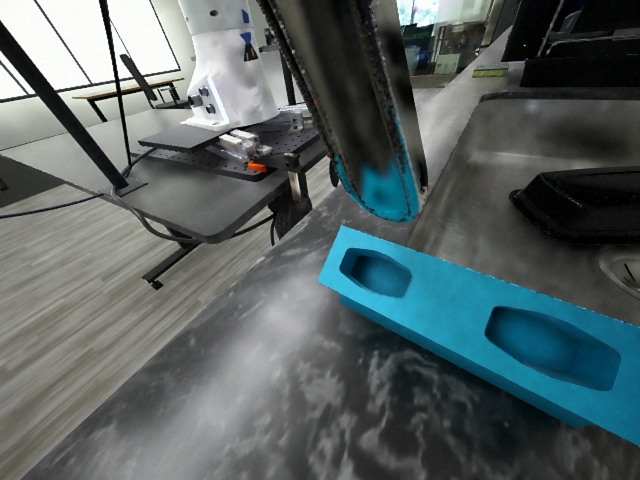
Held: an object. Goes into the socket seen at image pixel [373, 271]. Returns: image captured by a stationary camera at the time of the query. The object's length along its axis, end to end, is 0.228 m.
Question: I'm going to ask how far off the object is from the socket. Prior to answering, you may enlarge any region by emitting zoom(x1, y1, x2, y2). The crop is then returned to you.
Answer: zoom(230, 20, 560, 350)
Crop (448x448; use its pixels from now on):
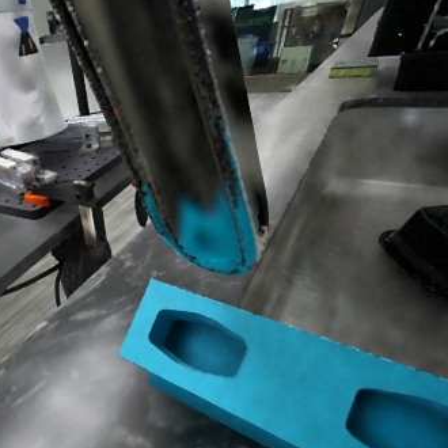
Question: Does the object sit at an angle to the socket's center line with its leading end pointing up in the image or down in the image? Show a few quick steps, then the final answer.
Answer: Leading end at (218, 259)
30 mm back along its center line: (199, 198)
If it were straight, that would be at (197, 190)
The difference has a component of 8.7 px down in the image
At about 5.62 px/mm, that's 8.7 / 5.62 = 1.5 mm
Its rear end leans asin(1.5 / 30) = 3° that way, so its leading end points up in the image
So: Up
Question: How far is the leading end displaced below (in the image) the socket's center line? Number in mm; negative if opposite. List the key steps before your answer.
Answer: Leading end at (218, 259), socket at (194, 340)
Gap along the axis ≈ 12.2 mm
Pushed straight in, it lands at (223, 275)
Its miss has a component of 62.5 px up in the image
Scale that way ≈ 3.47 px/mm
Offset = 62.5 / 3.47 = 18.0 mm
So: -18.0
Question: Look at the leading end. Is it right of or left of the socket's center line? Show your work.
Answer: Leading end at (218, 259), socket at (194, 340)
Gap along the axis ≈ 12.2 mm
Pushed straight in, it lands at (223, 275)
Its miss has a component of 34.0 px right
Scale that way ≈ 3.68 px/mm
Offset = 34.0 / 3.68 = 9.2 mm
So: Right
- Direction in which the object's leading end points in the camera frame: [0.40, 0.19, 0.90]
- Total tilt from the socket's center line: 3°
